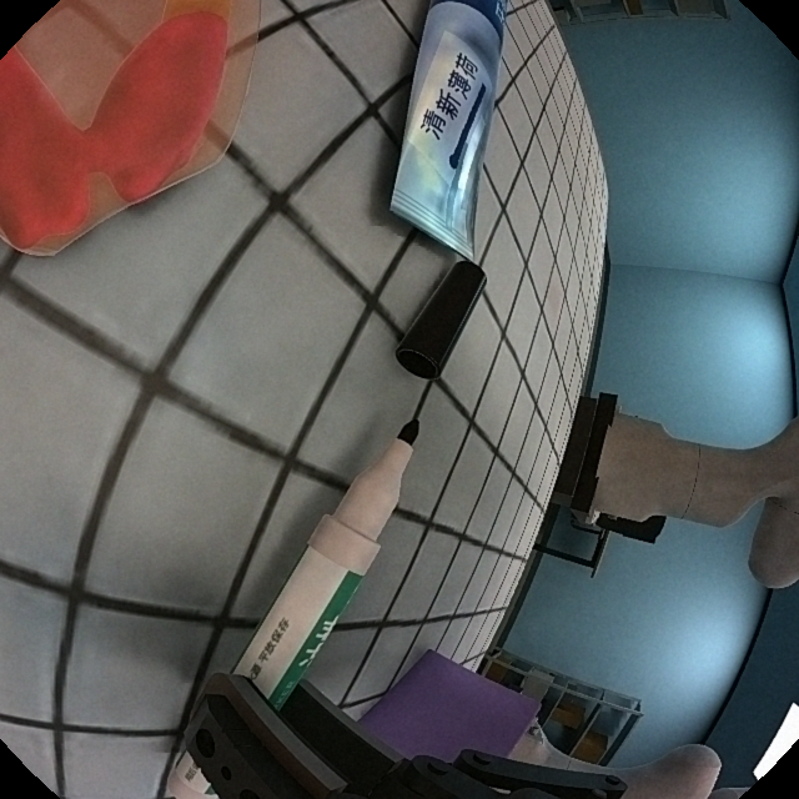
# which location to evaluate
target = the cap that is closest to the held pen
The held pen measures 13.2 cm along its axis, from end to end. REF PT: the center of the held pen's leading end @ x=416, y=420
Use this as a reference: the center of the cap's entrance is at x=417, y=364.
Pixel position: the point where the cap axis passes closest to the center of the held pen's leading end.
x=388, y=414
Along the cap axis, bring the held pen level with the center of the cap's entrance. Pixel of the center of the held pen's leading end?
x=445, y=366
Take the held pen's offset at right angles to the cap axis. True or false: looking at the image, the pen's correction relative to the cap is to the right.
False
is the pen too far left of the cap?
no
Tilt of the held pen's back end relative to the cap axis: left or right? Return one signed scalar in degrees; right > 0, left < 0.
-1
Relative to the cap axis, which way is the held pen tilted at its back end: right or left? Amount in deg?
1° left
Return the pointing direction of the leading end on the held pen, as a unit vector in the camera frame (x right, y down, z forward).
[0.48, -0.80, 0.35]
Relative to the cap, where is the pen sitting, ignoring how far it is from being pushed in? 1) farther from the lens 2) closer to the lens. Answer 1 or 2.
2
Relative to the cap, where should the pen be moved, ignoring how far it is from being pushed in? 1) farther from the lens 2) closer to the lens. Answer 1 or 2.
1
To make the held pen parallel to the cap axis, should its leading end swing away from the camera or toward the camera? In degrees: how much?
1° away
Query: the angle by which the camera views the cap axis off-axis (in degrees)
62
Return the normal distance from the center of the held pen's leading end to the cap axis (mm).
10.2
